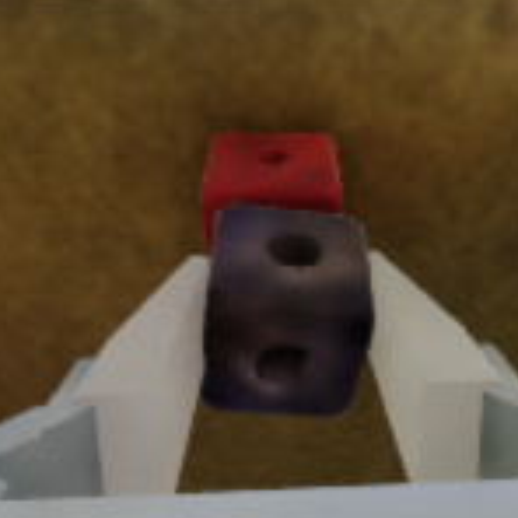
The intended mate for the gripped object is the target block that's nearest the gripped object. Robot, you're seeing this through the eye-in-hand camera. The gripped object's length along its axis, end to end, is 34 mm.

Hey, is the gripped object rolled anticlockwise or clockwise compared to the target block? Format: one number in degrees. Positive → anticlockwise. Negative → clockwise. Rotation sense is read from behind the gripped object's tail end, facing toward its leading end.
-8
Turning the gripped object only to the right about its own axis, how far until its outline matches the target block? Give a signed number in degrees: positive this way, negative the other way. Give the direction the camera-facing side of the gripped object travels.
-8
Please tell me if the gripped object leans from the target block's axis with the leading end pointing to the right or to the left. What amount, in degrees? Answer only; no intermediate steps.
0°
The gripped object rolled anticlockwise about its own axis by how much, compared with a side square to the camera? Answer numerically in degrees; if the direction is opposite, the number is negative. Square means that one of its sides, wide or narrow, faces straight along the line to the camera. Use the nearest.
-9
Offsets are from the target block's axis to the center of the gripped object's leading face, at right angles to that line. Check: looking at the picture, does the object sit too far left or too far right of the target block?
Too far right
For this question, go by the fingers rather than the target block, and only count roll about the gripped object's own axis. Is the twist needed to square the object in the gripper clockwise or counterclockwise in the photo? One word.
counterclockwise
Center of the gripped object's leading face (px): [282, 263]
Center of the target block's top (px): [272, 248]
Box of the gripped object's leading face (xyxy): [209, 198, 361, 318]
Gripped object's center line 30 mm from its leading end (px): [284, 351]
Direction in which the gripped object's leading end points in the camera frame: [-0.06, -0.58, 0.81]
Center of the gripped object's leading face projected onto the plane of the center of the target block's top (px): [282, 260]
